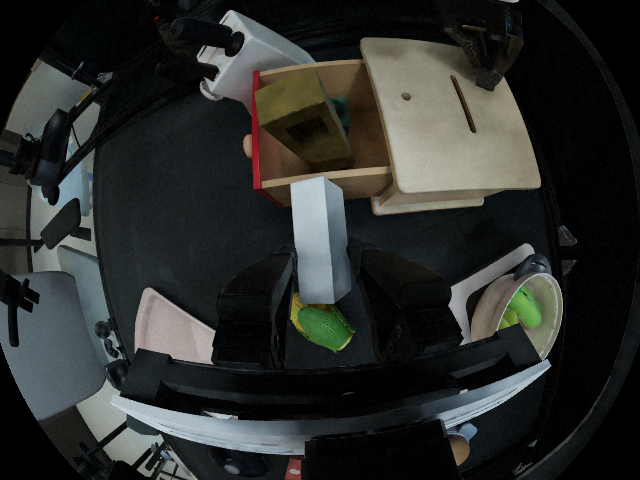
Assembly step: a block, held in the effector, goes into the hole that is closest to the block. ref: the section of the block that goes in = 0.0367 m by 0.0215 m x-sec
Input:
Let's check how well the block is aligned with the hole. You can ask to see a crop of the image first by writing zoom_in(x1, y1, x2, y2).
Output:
zoom_in(170, 70, 460, 360)
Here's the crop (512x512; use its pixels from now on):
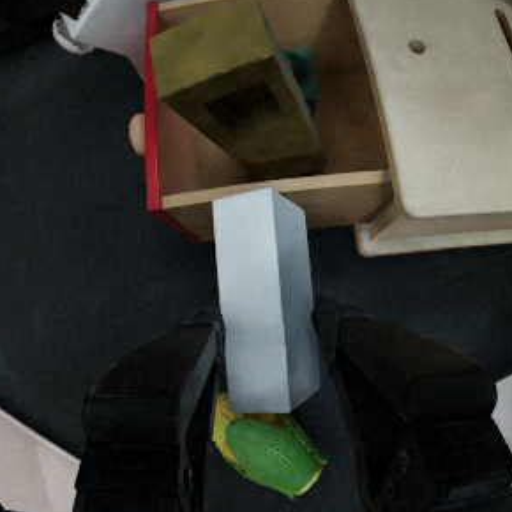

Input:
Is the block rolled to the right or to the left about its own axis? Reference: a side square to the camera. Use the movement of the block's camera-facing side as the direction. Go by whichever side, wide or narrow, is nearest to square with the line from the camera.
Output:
left

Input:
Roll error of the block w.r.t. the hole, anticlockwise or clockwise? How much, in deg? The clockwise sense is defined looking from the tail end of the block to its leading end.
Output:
6 degrees anticlockwise

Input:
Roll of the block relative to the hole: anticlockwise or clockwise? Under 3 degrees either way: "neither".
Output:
anticlockwise

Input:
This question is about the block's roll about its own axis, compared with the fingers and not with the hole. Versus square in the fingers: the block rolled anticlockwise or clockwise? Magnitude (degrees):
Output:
26 degrees anticlockwise

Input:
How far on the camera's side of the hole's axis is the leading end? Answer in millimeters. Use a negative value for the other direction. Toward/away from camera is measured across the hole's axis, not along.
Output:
+0.9

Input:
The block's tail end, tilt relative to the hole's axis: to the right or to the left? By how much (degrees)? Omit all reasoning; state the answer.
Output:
8 degrees left

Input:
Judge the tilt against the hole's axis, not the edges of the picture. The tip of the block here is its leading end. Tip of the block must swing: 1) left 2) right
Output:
1

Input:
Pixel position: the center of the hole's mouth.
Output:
(249, 114)

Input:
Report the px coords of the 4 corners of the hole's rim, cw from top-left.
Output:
(200, 104), (264, 81), (290, 123), (237, 140)

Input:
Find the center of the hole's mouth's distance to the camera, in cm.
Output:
16.4 cm

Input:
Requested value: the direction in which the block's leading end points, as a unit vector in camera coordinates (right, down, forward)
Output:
[-0.09, -1.00, 0.03]

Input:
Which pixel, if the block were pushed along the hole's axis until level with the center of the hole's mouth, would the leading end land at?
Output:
(240, 115)

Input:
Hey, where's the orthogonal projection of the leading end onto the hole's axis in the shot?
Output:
(270, 202)
